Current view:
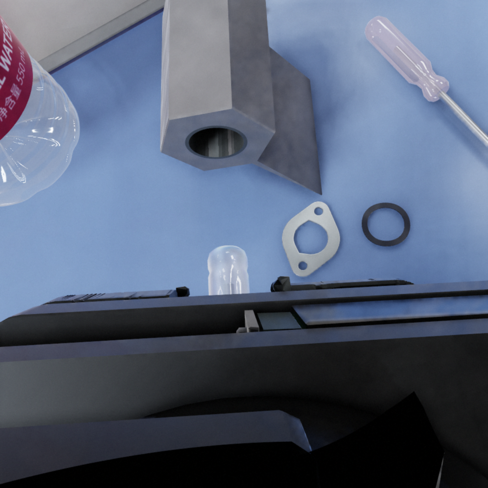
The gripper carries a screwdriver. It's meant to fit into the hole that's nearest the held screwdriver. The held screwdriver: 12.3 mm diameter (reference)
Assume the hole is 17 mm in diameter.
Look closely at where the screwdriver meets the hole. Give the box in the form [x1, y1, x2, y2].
[100, 90, 320, 310]
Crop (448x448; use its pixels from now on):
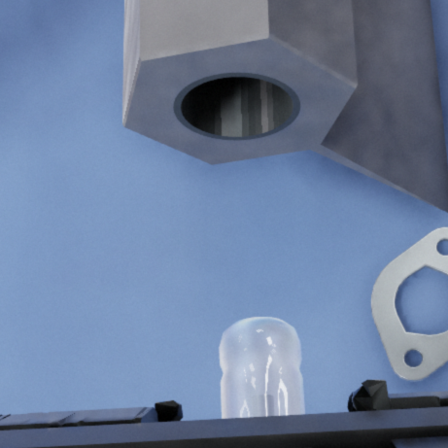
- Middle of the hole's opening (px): [237, 108]
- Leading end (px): [258, 321]
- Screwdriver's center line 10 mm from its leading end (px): [262, 384]
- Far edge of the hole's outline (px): [238, 136]
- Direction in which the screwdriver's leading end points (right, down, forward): [-0.06, -0.94, 0.34]
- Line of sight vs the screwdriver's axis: 70°
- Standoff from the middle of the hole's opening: 30.6 mm
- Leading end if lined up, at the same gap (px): [242, 295]
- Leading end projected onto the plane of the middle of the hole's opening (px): [252, 144]
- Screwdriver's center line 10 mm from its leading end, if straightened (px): [260, 384]

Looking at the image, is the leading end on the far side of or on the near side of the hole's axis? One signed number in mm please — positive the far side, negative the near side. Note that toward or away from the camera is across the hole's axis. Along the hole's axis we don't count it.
11.0

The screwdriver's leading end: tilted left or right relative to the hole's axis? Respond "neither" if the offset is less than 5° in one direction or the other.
neither

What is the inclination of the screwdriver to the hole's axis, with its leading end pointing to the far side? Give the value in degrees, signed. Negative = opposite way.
0
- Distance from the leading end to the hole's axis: 11.3 mm
